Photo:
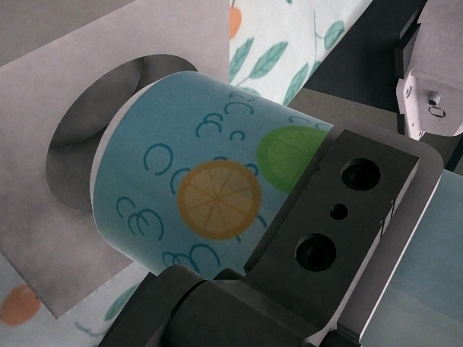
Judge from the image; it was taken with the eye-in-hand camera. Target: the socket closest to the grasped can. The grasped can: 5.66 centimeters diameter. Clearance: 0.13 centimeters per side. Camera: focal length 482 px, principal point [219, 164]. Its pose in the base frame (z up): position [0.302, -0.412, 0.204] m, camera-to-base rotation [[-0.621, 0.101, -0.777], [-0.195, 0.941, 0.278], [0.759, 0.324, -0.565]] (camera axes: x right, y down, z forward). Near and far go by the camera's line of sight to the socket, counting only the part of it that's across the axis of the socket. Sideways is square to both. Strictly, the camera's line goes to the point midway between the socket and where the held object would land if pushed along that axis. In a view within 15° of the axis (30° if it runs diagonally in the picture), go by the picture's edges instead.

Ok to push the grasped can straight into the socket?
No. Tilt the grasped can's tail end 14 degrees down in the image, pivoting on its leading end. Move the grasped can 2.9 mm farther from the camera. Then guide it straight in.

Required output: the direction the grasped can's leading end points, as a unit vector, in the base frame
[0.13, -0.10, -0.99]

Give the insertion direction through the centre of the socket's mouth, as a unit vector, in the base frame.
[0.00, -0.31, -0.95]

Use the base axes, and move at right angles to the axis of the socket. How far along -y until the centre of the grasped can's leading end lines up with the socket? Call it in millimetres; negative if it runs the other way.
-1.4
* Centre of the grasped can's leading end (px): [149, 154]
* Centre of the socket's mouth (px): [133, 138]
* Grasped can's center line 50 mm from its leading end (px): [295, 230]
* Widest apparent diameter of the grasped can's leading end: 165 px
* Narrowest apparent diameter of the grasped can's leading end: 92 px
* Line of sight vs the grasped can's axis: 57 degrees
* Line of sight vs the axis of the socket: 54 degrees
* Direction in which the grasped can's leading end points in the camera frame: [-0.81, -0.40, 0.43]
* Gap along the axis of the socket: 10.6 mm
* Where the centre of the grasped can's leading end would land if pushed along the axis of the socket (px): [129, 134]
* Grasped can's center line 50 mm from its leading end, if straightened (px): [266, 270]
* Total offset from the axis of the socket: 2.9 mm
